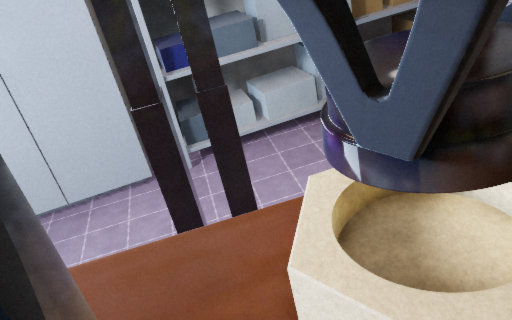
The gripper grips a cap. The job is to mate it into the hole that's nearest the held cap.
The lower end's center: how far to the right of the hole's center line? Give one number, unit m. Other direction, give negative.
-0.0002
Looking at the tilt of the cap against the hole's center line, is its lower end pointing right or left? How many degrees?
3° right
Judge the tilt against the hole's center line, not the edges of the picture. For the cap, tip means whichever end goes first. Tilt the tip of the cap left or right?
Left
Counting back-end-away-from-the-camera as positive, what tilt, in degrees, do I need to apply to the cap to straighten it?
-2 degrees
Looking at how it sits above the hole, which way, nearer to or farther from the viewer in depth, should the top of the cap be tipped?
Toward the viewer
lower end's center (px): (432, 131)
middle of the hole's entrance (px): (432, 213)
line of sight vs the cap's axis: 63°
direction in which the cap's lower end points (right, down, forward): [0.23, 0.86, 0.45]
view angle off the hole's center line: 51°
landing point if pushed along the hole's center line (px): (431, 213)
